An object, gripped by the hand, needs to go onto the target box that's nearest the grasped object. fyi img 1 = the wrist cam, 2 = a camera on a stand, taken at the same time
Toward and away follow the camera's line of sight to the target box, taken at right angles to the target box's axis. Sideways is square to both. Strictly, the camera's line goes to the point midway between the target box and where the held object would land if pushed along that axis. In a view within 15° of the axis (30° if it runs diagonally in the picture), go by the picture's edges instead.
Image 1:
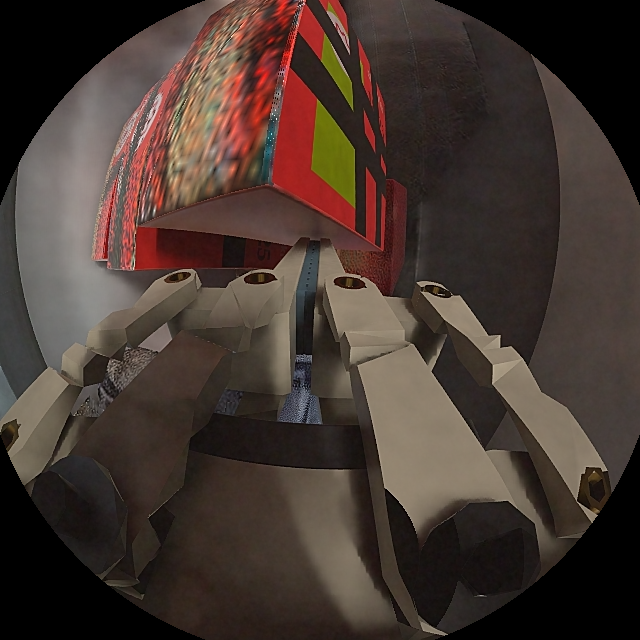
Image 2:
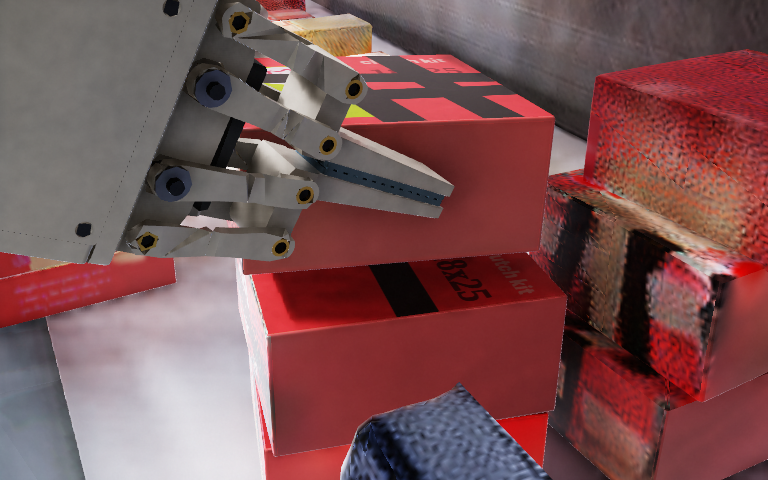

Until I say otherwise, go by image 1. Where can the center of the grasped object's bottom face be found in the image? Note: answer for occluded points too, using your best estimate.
[260, 137]
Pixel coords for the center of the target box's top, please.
[247, 169]
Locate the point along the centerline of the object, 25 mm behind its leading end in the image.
[301, 125]
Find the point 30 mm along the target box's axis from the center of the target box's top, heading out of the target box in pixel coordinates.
[290, 159]
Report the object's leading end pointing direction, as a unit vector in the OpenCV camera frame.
[-0.91, -0.14, 0.39]
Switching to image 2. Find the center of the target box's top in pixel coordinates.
[383, 248]
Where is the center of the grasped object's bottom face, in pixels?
[360, 209]
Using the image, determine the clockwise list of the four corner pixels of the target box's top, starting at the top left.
[230, 208], [467, 185], [569, 295], [265, 336]
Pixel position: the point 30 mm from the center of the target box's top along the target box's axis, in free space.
[384, 183]
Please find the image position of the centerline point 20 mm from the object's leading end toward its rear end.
[362, 166]
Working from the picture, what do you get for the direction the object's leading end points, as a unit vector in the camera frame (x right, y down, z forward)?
[-0.04, 0.92, 0.39]
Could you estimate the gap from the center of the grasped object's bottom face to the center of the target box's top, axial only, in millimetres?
12.3
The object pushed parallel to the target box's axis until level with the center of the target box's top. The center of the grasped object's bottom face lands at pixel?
[360, 234]
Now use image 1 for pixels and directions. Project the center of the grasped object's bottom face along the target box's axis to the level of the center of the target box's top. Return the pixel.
[244, 142]
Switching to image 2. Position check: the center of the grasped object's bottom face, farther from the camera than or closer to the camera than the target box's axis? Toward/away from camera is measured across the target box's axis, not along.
Farther
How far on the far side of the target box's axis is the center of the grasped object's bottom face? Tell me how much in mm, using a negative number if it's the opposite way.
13.6
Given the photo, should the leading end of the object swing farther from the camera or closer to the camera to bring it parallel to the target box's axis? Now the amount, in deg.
2.7° farther
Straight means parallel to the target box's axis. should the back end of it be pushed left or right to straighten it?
left
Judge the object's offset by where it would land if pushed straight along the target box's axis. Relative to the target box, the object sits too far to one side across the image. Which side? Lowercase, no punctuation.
left
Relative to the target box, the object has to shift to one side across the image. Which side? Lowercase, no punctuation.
right
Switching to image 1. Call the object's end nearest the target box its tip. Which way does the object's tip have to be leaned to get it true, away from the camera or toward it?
Away
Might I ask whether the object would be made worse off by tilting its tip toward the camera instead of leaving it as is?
Yes
